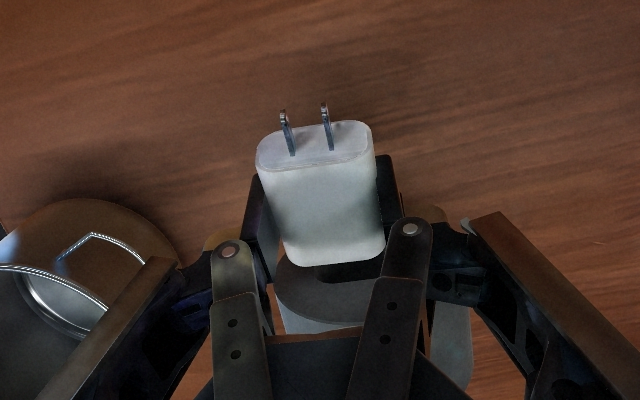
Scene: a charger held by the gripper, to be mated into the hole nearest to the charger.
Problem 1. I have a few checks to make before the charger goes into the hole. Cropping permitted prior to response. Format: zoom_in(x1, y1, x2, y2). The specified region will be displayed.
zoom_in(160, 90, 470, 400)
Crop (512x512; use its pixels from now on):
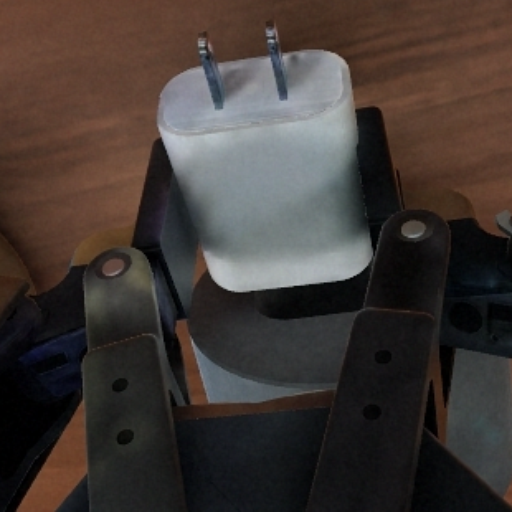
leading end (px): (290, 249)
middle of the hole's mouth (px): (339, 280)
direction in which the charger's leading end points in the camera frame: [0.18, 0.72, 0.67]
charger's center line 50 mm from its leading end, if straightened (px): (248, 46)
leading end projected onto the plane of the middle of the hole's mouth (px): (299, 290)
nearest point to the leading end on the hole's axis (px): (332, 239)
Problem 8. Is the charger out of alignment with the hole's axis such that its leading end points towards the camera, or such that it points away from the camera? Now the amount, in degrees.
away, 17 degrees
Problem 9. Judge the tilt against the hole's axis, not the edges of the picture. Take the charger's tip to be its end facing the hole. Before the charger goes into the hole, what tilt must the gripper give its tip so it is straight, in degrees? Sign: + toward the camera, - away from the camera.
+17°
